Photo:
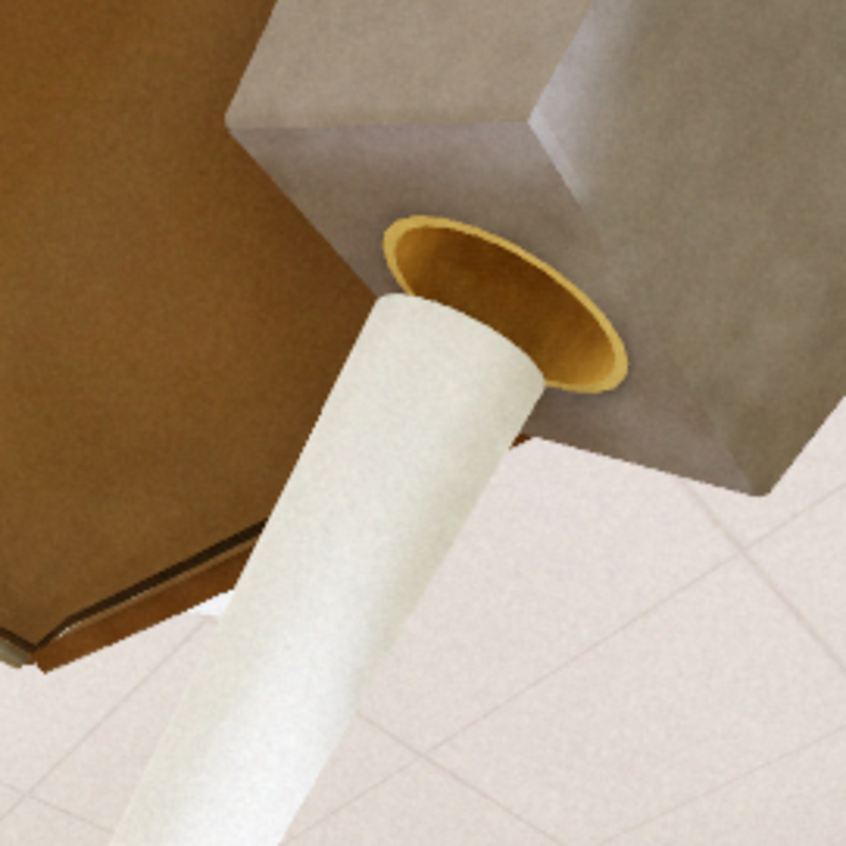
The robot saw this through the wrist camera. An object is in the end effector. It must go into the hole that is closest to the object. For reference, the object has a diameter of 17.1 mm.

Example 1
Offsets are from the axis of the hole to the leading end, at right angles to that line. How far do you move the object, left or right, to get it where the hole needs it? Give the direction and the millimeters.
1.6 mm right
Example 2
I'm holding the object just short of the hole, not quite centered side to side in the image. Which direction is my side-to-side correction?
Rightward.
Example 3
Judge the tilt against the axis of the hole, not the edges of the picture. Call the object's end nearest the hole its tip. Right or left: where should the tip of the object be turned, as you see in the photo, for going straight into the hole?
right
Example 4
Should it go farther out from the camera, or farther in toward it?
Farther in toward the camera, 3.8 mm.
